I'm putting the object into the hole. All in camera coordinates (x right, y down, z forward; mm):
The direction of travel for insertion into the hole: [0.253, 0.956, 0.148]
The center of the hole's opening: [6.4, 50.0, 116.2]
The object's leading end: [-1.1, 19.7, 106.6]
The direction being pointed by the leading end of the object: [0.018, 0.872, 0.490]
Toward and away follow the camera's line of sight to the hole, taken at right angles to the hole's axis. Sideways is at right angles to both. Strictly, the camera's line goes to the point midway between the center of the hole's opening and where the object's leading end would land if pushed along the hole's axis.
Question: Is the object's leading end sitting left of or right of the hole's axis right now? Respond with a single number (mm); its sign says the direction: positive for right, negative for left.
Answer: 0
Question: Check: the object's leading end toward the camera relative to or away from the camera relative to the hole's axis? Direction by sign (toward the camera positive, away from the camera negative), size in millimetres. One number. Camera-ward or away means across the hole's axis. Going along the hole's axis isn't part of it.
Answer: 5
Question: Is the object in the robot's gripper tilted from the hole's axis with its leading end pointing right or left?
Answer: left
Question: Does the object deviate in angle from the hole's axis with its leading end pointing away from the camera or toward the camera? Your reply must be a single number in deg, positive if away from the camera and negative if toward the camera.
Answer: 22
